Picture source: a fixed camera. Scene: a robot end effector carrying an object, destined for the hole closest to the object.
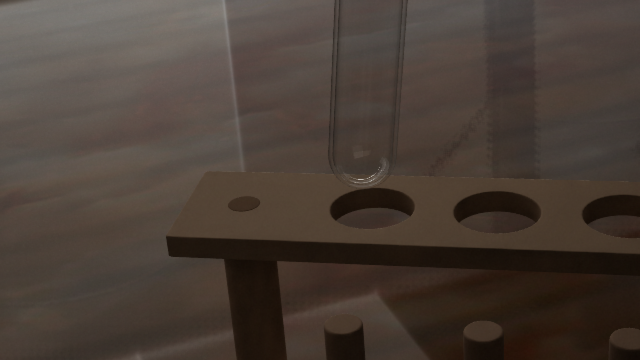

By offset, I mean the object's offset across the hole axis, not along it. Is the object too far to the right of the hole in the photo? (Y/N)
N

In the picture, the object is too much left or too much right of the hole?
Too much left

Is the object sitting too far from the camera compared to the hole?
Yes

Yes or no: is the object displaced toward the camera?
No

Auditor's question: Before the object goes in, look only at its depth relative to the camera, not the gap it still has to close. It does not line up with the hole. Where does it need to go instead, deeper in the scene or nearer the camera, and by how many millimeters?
Nearer the camera, 6 mm

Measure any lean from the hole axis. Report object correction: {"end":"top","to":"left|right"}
{"end":"top","to":"left"}

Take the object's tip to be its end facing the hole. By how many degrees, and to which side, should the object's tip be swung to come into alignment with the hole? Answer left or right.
6.2 degrees, right
